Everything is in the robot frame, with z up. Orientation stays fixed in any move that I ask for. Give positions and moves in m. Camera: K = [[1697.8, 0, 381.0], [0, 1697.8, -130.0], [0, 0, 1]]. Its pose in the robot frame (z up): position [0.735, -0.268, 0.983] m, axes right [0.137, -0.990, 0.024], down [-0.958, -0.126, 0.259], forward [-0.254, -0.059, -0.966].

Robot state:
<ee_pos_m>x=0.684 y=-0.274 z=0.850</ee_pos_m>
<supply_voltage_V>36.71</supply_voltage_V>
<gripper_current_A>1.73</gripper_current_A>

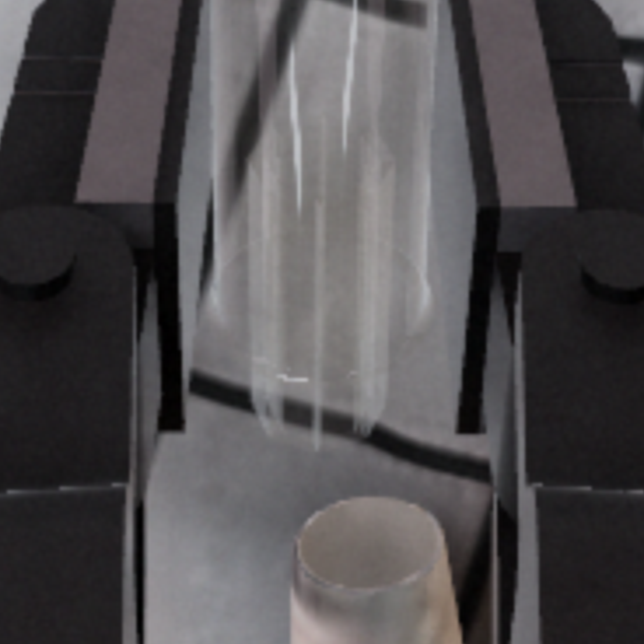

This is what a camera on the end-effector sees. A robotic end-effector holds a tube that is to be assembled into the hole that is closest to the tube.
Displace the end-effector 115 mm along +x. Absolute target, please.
x=0.799 y=-0.274 z=0.850
